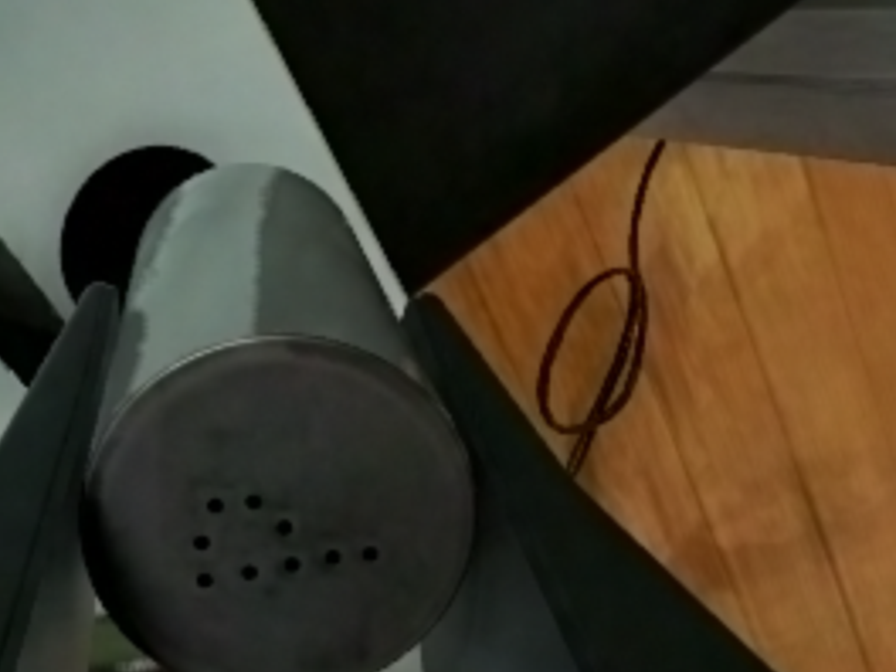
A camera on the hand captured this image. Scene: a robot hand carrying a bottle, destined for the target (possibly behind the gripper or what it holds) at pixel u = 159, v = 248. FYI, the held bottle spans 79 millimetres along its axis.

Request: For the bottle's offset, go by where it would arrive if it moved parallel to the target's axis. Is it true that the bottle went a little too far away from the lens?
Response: Yes

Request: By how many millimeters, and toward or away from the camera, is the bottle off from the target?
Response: 2 mm away from the camera.

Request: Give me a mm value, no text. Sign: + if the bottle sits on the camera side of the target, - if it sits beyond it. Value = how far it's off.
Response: -2

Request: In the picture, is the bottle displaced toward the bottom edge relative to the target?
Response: No

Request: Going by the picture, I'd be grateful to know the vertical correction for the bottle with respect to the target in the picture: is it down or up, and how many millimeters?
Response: Down, 1 mm

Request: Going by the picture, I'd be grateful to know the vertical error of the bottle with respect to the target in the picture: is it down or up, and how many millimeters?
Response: Up, 1 mm

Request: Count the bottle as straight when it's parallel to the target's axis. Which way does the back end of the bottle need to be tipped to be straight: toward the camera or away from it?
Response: The back end needs to be tipped away from the camera.

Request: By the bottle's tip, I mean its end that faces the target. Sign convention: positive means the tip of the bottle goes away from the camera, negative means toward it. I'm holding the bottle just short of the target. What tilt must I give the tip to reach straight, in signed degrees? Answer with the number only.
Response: -22

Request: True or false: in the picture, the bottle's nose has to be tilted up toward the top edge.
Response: False

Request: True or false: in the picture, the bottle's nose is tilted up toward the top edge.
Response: True

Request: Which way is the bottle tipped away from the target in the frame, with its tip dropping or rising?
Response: rising
